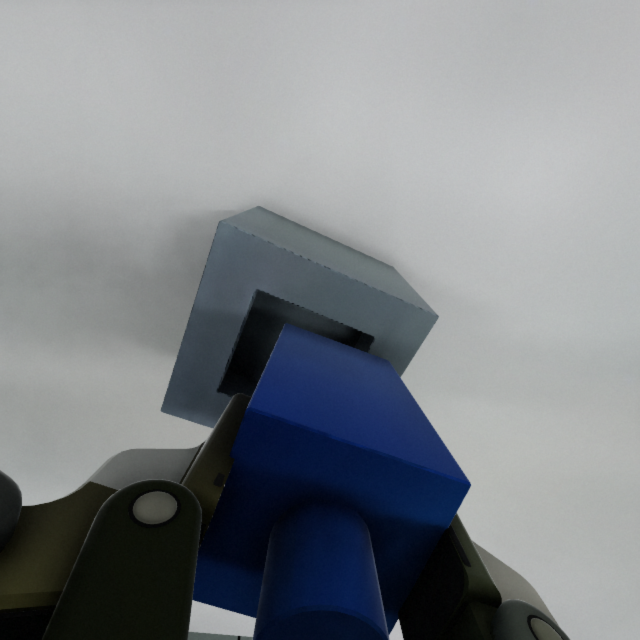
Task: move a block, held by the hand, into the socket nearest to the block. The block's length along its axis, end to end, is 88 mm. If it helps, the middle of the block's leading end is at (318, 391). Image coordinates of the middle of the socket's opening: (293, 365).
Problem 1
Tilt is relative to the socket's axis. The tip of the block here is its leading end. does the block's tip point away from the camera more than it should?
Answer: yes
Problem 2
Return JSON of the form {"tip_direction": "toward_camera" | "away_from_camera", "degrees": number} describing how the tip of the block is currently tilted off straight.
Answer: {"tip_direction": "away_from_camera", "degrees": 11}
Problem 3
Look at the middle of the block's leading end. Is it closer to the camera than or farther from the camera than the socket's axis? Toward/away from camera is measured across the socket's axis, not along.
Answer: farther
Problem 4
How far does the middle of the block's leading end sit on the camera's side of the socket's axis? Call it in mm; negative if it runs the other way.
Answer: -6.8
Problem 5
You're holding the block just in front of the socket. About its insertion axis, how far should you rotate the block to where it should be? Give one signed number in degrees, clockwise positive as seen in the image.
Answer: +3°
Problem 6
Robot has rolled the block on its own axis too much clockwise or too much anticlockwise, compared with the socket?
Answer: anticlockwise
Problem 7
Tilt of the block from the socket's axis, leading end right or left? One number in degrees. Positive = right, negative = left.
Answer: 1
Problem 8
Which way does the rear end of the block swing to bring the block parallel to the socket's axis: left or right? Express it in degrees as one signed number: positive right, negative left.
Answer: 1
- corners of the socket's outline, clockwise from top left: (255, 288), (375, 337), (323, 428), (216, 392)
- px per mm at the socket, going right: 2.4
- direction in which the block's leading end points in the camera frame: [-0.01, -0.21, 0.98]
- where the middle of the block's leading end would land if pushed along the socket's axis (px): (318, 380)
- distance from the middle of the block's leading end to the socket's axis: 12.8 mm
